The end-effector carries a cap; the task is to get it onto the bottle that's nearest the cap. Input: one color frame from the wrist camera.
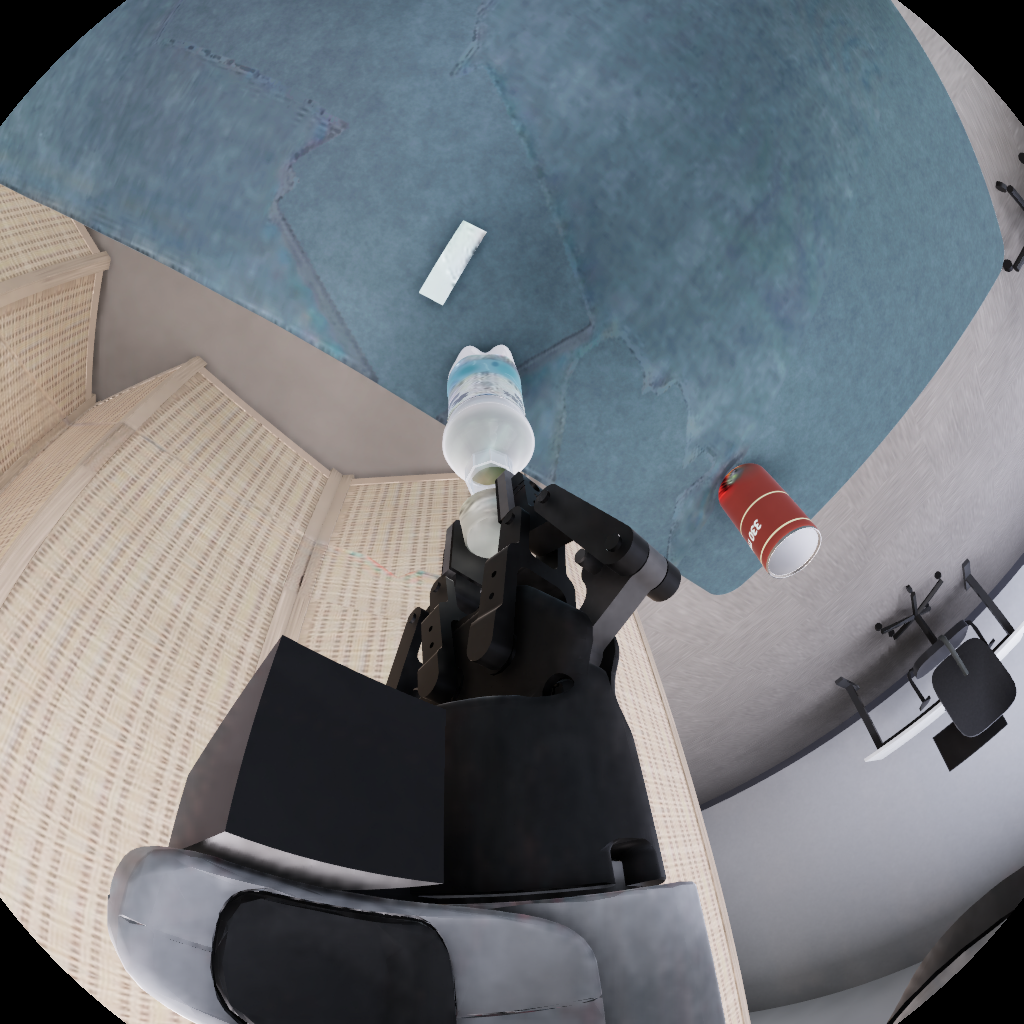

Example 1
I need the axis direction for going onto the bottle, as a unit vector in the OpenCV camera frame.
[-0.09, -0.60, 0.80]
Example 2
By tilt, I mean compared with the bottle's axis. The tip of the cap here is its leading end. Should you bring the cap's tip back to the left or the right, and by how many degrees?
The right, 6°
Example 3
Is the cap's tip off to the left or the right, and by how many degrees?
The left, 6°
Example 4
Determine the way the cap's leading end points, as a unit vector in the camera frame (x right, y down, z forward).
[-0.20, -0.67, 0.71]
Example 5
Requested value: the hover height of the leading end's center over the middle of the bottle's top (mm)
24.8
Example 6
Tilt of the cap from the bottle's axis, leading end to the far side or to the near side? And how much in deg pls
7° to the near side
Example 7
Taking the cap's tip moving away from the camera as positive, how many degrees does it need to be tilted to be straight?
7°
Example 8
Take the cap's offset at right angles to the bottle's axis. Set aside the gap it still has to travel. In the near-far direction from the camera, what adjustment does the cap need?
Move it nearer the camera.
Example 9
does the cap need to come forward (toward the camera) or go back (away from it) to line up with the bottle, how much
forward, 2.2 mm
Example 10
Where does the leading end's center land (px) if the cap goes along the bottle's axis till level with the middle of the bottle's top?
(488, 485)
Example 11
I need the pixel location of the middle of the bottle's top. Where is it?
(489, 481)
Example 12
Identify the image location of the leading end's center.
(491, 513)
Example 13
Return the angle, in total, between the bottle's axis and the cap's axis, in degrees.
9
